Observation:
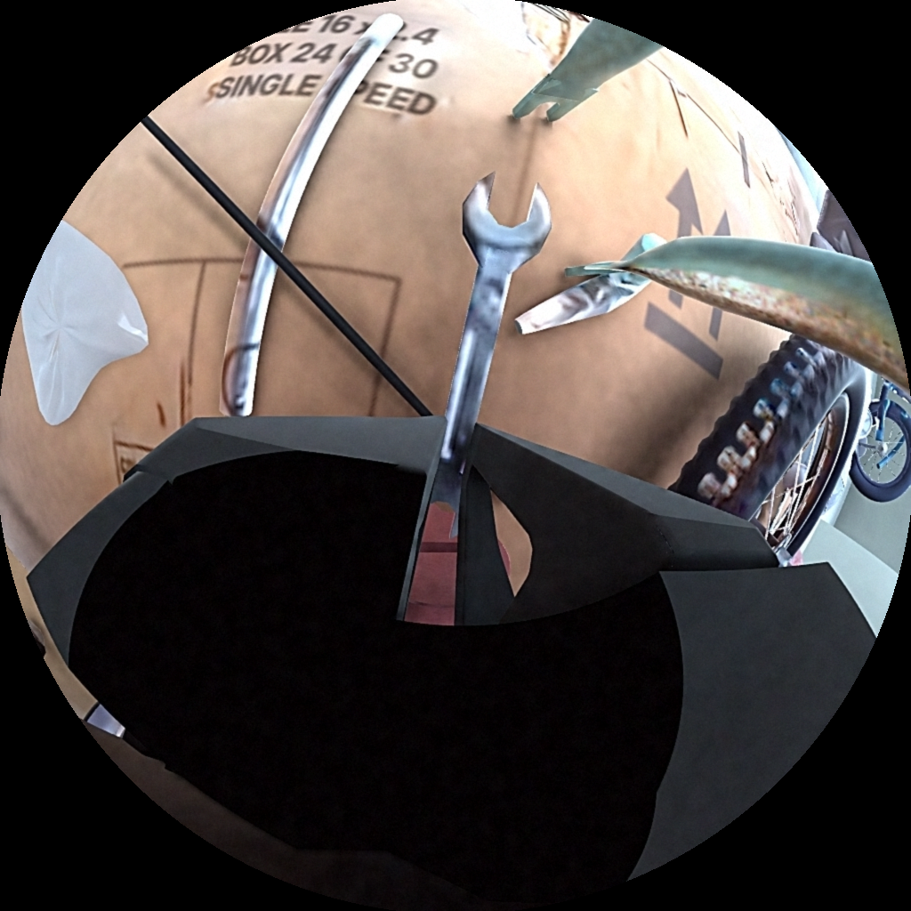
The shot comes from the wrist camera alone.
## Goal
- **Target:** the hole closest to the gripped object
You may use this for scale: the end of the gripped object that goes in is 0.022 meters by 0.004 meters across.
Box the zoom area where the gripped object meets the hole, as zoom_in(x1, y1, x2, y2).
zoom_in(240, 320, 610, 690)
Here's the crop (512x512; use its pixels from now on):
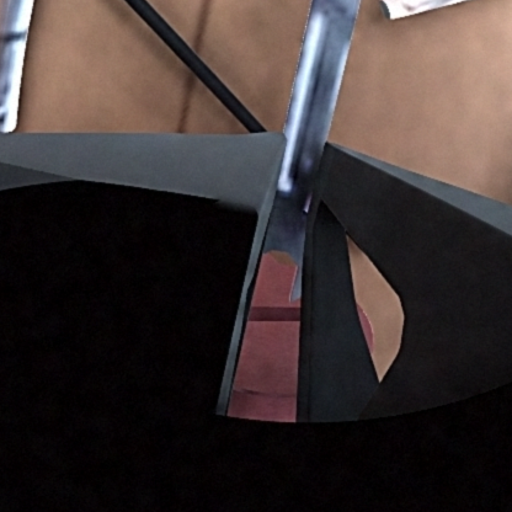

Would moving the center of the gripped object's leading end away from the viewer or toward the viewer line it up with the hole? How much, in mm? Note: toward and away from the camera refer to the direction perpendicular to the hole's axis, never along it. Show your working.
Leading end at (268, 296), hole at (266, 313)
Gap along the axis ≈ 7.8 mm
Pushed straight in, it lands at (263, 321)
Its miss has a component of 7.6 px toward the viewer
Scale that way ≈ 2.24 px/mm
Offset = 7.6 / 2.24 = 3.4 mm
=> away, 3.4 mm

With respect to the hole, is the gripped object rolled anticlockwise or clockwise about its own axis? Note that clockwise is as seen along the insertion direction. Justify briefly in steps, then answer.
Across its leading end, its midline runs from (243, 292) to (293, 300)
Matched to the hole, that would run from (243, 296) to (293, 297)
So it's rolled about 13° clockwise
=> clockwise

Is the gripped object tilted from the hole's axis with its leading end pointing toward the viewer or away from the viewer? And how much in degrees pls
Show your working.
Leading end at (268, 296)
50 mm back along its center line: (313, 100)
If it were straight, that would be at (308, 95)
The difference has a component of 2.8 px toward the viewer
At about 0.59 px/mm, that's 2.8 / 0.59 = 4.7 mm
Its back end leans asin(4.7 / 50) = 5° that way, so its leading end points away from the viewer
=> away, 5 degrees

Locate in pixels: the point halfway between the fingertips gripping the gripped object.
(297, 166)

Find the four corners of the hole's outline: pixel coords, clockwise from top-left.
(219, 305), (306, 307), (313, 321), (222, 320)

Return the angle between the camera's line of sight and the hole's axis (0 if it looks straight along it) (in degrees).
54 degrees
